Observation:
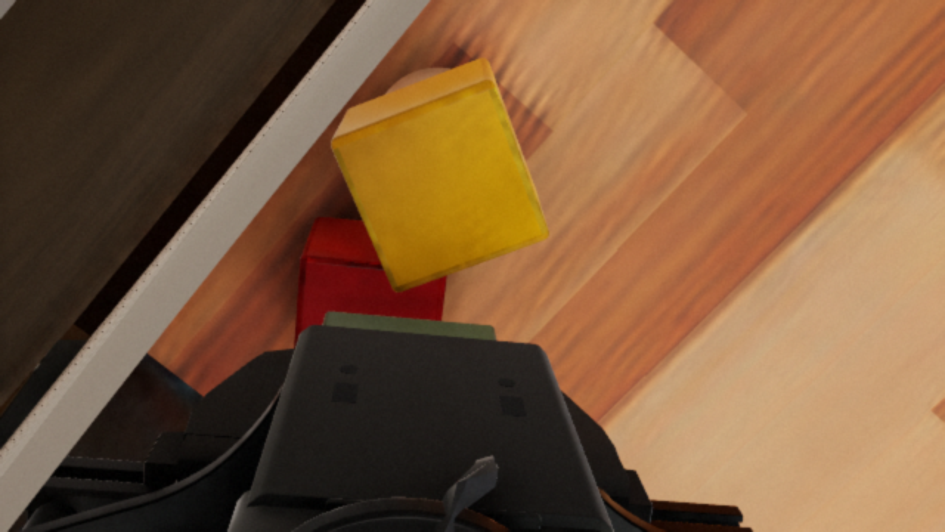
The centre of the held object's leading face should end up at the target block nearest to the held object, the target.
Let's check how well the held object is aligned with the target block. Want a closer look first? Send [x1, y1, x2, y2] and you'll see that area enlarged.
[200, 100, 610, 510]
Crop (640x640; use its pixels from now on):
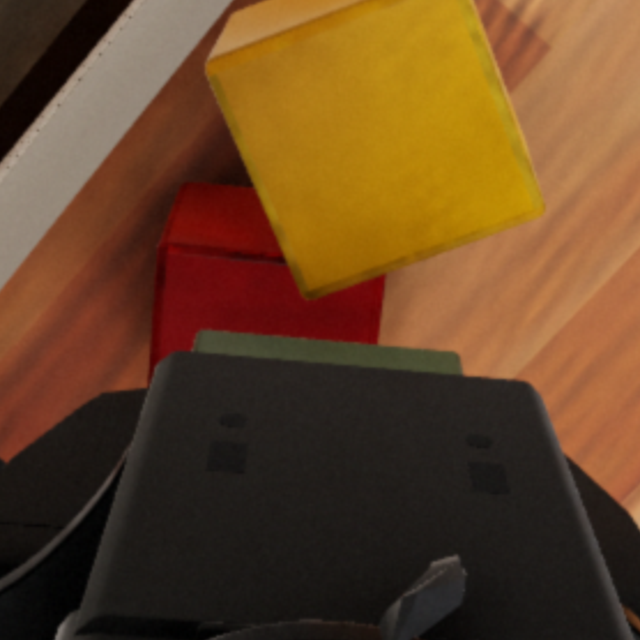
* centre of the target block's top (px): (262, 359)
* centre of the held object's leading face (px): (318, 458)
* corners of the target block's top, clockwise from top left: (156, 242), (388, 266), (363, 469), (142, 449)
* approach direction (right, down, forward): [-0.04, -0.33, 0.94]
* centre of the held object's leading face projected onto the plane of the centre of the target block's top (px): (324, 345)

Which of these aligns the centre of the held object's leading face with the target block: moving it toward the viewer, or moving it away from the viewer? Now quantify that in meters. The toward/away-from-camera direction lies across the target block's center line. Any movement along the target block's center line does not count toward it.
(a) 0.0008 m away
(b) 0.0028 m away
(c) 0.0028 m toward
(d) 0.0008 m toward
b

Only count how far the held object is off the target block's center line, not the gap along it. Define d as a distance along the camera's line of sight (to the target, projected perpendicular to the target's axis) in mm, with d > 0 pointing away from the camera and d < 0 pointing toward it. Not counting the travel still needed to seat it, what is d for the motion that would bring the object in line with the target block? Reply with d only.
2.8

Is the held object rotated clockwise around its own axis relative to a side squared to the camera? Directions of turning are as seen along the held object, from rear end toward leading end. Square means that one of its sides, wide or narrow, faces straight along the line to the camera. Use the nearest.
yes

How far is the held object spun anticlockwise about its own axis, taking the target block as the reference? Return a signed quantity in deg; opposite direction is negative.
0
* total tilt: 0°
